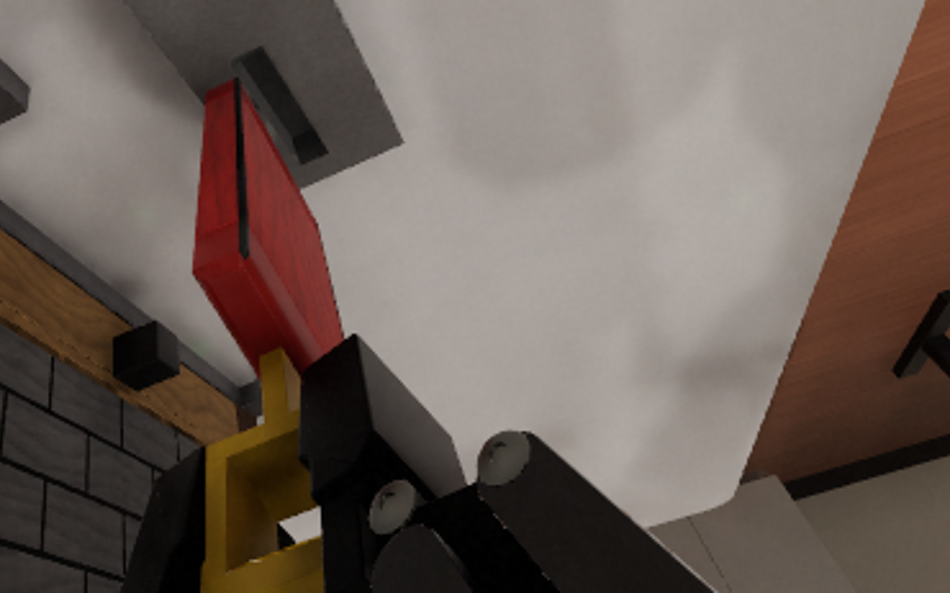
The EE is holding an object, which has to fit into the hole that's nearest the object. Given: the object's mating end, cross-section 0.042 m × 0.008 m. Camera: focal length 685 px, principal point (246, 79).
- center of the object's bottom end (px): (263, 159)
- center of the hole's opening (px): (282, 110)
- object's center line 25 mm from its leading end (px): (270, 216)
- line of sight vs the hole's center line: 44.6°
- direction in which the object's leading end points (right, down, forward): [-0.03, -0.34, 0.94]
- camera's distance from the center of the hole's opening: 16.9 cm
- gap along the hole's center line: 14.8 mm
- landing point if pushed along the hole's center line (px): (253, 115)
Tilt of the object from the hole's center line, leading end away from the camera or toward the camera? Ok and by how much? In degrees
away, 21.9°
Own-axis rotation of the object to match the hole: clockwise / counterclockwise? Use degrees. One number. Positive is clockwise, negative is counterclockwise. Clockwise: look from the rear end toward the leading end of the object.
-1.4
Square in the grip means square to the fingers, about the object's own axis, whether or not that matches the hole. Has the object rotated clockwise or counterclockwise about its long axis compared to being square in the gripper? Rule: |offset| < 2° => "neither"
clockwise
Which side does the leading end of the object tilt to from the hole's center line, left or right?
right
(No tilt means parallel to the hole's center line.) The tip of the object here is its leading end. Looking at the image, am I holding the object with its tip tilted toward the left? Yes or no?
No
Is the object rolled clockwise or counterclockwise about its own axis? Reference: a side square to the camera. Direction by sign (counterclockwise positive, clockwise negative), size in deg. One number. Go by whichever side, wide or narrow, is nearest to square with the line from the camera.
20.4
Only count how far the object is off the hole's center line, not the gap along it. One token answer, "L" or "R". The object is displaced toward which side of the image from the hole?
L
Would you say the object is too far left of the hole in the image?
Yes
